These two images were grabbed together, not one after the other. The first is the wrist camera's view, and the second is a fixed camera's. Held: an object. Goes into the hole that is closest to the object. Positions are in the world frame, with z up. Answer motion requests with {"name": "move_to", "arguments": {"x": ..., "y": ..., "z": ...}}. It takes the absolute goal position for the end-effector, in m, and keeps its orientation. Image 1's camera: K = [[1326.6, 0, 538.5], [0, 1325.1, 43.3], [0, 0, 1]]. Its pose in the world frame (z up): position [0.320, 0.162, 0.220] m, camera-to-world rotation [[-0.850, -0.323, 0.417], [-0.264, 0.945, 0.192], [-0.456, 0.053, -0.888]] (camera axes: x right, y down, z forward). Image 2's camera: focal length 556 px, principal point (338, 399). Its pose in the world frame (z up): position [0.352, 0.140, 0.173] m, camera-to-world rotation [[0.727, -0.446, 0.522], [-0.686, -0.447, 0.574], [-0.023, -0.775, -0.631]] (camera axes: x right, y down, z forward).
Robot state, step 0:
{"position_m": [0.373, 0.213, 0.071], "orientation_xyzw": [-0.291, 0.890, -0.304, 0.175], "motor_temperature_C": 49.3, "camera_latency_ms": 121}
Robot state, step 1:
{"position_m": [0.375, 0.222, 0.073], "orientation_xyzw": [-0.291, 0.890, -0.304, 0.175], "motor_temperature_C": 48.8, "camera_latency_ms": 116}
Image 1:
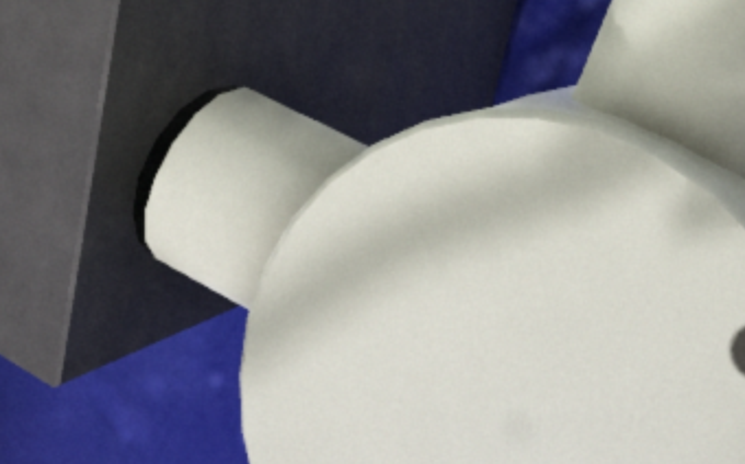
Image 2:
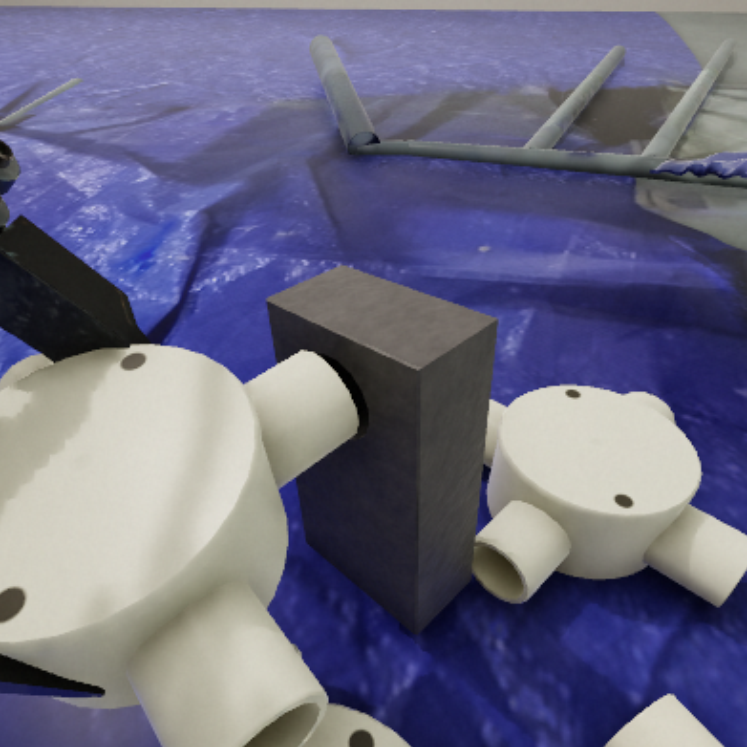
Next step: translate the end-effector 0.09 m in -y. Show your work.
Now at [0.375, 0.222, 0.073]
Move by [0.000, -0.090, 0.000]
x: 0.375 + 0.000 = 0.375
y: 0.222 - 0.090 = 0.132
z: 0.073 + 0.000 = 0.073
Final answer: {"name": "move_to", "arguments": {"x": 0.375, "y": 0.132, "z": 0.073}}
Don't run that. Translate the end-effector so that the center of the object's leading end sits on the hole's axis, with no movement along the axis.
{"name": "move_to", "arguments": {"x": 0.375, "y": 0.225, "z": 0.067}}
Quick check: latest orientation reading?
[-0.291, 0.890, -0.304, 0.175]
